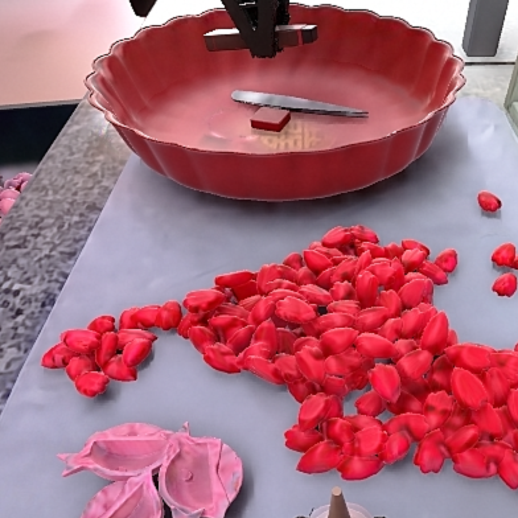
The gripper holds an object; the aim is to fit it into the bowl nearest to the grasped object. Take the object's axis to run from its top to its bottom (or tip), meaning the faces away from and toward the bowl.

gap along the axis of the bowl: 7 mm
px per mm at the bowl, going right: 1.5
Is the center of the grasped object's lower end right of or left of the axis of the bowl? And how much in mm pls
left, 10 mm
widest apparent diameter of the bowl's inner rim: 367 px
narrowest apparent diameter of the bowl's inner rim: 146 px
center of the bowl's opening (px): [280, 62]
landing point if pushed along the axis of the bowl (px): [264, 58]
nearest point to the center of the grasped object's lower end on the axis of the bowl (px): [278, 49]
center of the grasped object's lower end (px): [263, 46]
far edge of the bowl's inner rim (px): [271, 5]
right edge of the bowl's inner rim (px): [453, 53]
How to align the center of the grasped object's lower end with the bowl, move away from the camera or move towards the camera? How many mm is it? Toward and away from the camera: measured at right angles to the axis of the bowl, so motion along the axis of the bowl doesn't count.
Can't tell exactly from this view: probably between 13 mm towards and 3 mm towards. I'd look again from closer, or from another side.
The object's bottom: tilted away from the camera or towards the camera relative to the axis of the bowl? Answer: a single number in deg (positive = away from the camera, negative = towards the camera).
-8
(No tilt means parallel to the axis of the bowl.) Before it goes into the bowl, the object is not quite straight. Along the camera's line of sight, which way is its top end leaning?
Away from the camera
